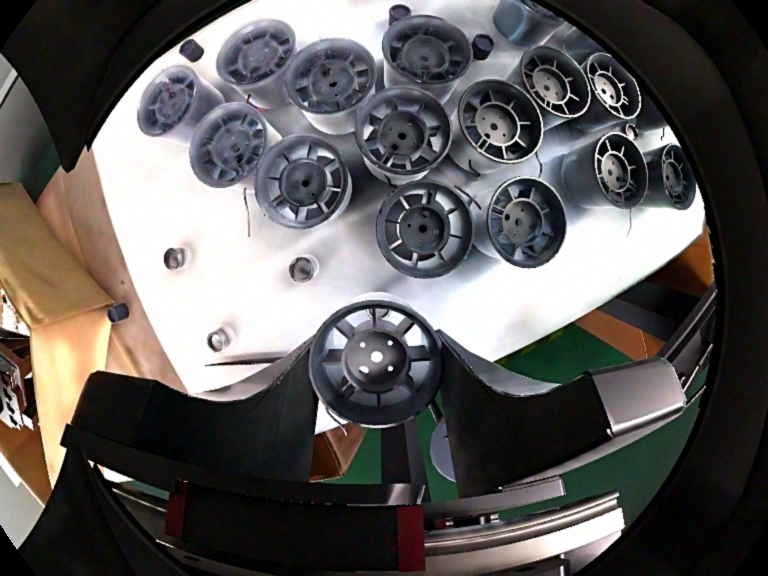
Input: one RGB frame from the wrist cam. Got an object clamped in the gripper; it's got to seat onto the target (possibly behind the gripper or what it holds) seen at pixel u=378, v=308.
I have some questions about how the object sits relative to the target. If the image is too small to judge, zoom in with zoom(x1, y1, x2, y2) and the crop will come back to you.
zoom(270, 250, 440, 420)
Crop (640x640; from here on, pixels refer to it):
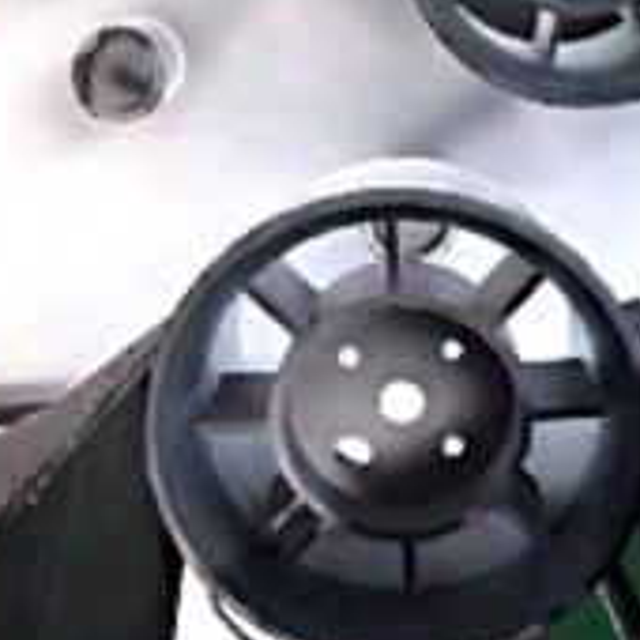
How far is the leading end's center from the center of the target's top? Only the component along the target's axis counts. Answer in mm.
Can't tell exactly from this far: roughly 24 to 46 mm. A closer look would help.
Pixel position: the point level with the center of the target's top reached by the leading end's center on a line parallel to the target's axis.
x=406, y=251
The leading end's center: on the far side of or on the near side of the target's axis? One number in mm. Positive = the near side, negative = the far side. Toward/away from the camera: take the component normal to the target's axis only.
-5.7
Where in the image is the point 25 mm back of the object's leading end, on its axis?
x=402, y=380
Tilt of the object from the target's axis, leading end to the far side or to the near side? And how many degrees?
6° to the far side
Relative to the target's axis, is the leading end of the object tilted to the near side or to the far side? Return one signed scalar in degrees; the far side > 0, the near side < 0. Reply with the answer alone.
6
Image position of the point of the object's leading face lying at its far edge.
x=401, y=493
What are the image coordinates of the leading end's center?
x=404, y=331
